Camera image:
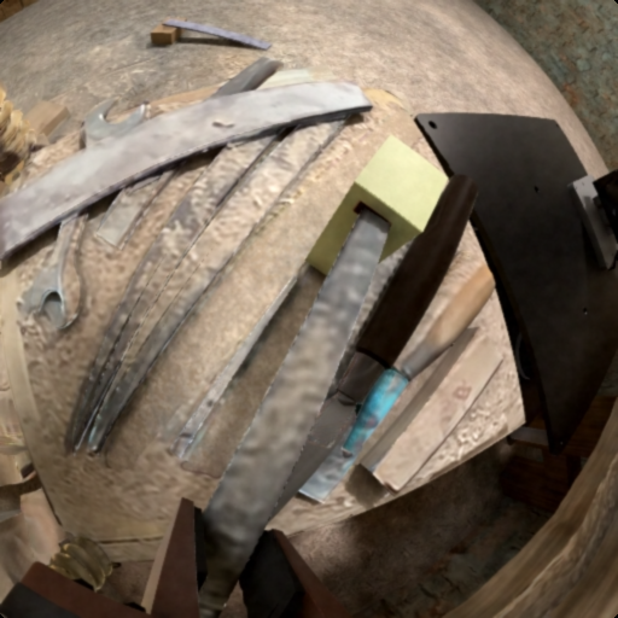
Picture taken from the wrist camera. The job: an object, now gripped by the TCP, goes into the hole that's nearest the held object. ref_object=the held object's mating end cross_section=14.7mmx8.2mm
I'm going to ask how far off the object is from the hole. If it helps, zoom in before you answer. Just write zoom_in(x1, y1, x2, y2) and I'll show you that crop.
zoom_in(280, 160, 440, 320)
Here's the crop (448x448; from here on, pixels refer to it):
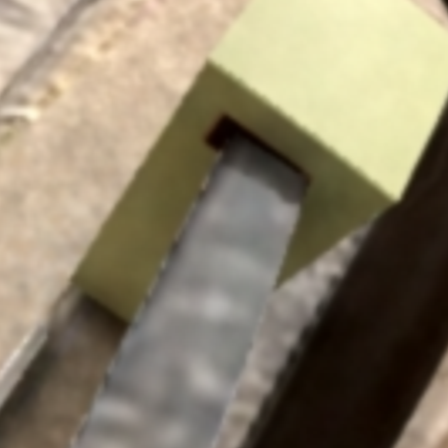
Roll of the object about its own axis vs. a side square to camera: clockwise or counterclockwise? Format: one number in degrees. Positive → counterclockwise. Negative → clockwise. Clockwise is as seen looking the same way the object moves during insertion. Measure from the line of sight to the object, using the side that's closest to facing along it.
-8
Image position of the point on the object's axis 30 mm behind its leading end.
[194, 328]
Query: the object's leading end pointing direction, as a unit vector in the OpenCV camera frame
[0.41, -0.86, 0.31]
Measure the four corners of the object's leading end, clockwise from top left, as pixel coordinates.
[233, 129], [313, 173], [291, 199], [215, 158]
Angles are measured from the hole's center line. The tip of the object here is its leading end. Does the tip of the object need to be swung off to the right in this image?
Yes.
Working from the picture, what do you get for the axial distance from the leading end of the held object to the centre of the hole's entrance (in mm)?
0.6 mm
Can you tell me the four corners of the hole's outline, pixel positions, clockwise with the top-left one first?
[224, 113], [310, 176], [284, 200], [203, 141]
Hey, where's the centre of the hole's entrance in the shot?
[255, 158]
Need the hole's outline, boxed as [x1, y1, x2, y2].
[203, 113, 310, 200]
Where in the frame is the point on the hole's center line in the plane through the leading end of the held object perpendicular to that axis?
[254, 160]
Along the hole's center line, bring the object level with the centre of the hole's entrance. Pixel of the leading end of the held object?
[265, 162]
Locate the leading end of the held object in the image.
[263, 165]
